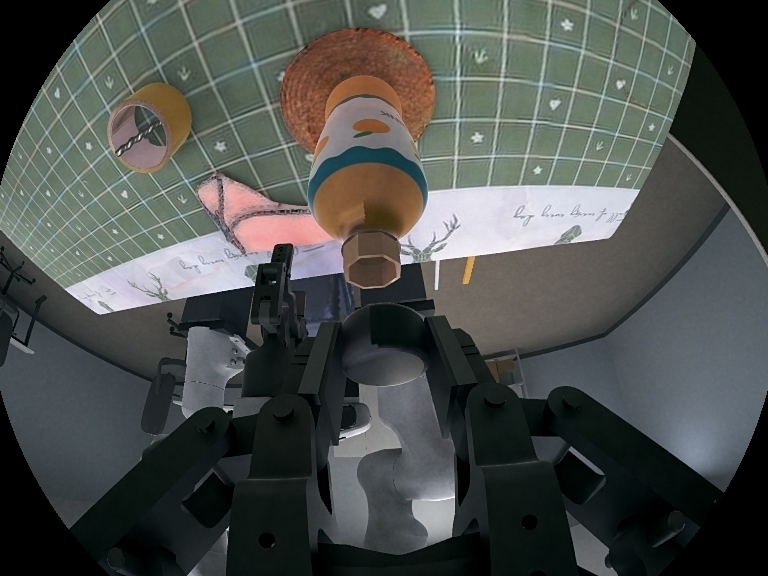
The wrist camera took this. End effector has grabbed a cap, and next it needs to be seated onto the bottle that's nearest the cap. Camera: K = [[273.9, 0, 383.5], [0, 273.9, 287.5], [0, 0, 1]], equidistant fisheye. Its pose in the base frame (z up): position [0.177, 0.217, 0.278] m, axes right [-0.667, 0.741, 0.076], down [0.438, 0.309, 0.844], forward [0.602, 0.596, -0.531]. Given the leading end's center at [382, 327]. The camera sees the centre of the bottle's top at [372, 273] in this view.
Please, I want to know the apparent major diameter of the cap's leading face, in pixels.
81
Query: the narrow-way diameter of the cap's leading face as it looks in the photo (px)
49
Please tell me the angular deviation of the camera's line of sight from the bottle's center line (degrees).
55
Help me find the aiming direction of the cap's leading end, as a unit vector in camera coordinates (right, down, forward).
[-0.06, -0.71, 0.70]
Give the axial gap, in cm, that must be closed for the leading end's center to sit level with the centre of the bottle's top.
2.43 cm
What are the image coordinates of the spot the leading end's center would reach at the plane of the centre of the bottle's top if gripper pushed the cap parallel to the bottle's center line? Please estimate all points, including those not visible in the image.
[378, 272]
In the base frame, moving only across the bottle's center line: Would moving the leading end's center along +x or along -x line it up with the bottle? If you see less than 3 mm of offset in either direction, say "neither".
neither
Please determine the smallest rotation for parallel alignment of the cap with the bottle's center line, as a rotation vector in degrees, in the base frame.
[-9, 9, 0]
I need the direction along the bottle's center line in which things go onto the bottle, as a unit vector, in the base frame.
[0.00, 0.00, -1.00]
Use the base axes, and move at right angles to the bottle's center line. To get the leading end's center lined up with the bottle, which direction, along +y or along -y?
-y
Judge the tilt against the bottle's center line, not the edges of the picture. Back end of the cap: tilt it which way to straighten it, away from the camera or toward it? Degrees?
Away from the camera, 13°
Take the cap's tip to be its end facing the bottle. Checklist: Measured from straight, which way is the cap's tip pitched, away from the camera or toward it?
The tip is pitched 13° away from the camera.
